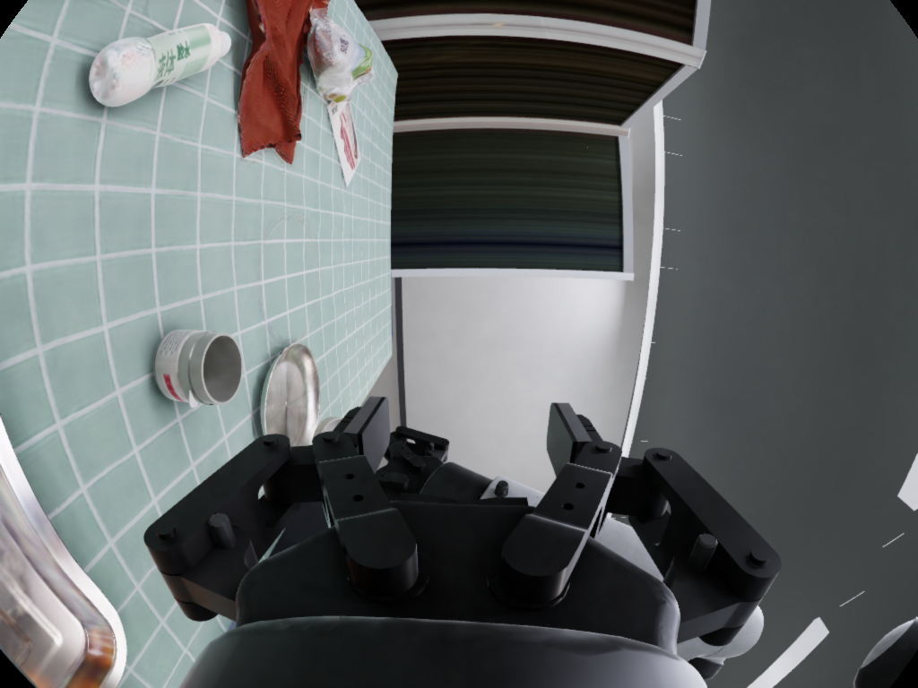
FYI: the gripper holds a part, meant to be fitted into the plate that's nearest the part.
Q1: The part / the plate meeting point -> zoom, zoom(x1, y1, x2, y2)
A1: zoom(140, 230, 460, 550)
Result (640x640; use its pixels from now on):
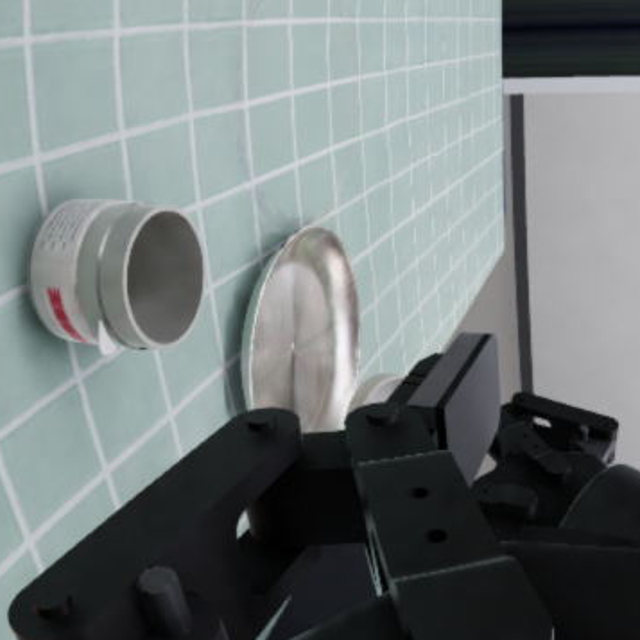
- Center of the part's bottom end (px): (383, 421)
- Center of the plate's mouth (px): (312, 353)
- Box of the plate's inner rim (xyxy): [249, 230, 359, 474]
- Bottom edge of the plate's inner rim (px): (304, 477)
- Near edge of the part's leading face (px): (344, 416)
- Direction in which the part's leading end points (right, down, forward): [-0.86, -0.01, 0.51]
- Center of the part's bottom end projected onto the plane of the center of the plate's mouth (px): (311, 413)
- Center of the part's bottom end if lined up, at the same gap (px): (384, 359)

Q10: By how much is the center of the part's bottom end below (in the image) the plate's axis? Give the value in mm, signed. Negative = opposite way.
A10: 32.7

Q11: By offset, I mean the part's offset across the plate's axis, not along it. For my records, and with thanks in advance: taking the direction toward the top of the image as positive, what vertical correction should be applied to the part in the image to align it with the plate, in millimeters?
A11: +32.7 mm

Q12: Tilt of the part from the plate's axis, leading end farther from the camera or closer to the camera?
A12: Farther

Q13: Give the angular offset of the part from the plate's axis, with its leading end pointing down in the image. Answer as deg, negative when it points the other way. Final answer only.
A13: -6

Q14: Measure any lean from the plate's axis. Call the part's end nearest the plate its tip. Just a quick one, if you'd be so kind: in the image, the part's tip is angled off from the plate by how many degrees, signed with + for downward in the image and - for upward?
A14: -6°
